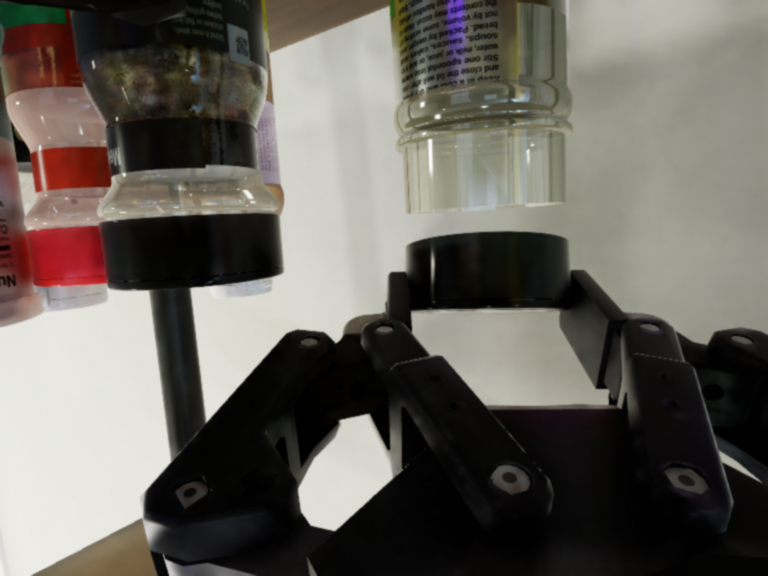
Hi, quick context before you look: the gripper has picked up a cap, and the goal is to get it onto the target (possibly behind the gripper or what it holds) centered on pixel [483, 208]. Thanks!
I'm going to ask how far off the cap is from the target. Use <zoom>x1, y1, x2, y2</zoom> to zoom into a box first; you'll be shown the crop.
<zoom>360, 130, 610, 380</zoom>
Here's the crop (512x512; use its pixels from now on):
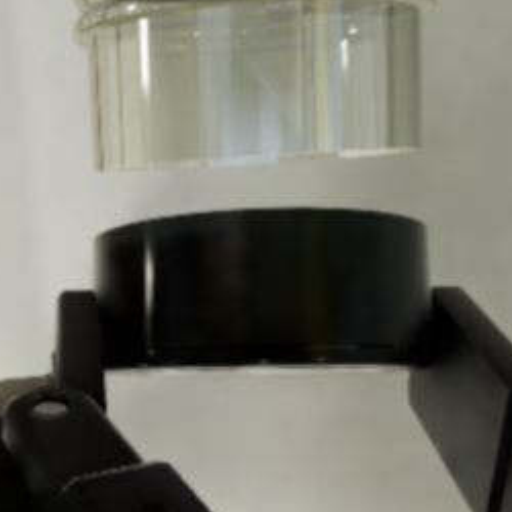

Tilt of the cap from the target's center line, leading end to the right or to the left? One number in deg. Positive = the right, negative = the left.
0.6

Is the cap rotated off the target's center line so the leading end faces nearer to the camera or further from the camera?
further
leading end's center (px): (254, 239)
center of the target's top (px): (253, 161)
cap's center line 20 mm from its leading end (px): (257, 359)
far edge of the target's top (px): (253, 164)
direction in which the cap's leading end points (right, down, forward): [-0.01, -1.00, 0.08]
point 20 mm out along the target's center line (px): (257, 286)
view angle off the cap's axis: 80.8°
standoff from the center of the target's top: 12.6 mm
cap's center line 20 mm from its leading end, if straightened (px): (258, 357)
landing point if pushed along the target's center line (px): (251, 162)
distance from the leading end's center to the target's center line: 5.1 mm
